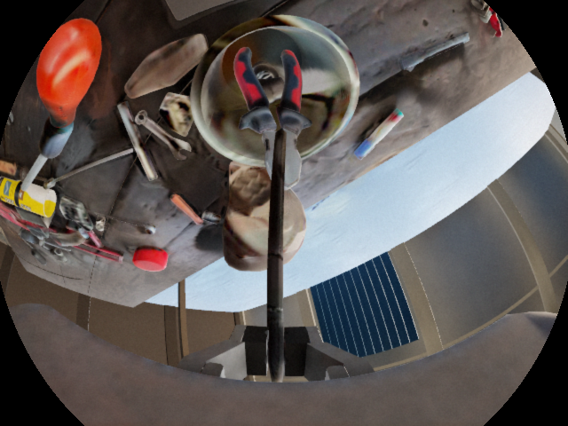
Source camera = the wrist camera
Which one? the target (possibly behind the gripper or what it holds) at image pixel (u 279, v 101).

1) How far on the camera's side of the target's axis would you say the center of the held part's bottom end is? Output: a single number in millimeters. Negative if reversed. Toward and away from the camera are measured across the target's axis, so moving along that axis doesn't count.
-22

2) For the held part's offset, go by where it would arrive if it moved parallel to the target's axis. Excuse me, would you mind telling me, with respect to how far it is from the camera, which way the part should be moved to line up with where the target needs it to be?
Nearer the camera

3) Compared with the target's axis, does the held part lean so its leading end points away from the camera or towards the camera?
towards

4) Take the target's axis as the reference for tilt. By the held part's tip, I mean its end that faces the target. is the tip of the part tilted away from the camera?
no

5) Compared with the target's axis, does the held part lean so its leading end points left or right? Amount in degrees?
right, 15°

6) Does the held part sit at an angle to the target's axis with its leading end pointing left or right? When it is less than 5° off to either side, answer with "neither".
right
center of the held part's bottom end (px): (280, 134)
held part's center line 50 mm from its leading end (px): (279, 200)
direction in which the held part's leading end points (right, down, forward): [0.01, -0.92, 0.40]
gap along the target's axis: 4 mm
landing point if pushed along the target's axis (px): (279, 131)
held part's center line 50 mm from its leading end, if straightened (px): (298, 186)
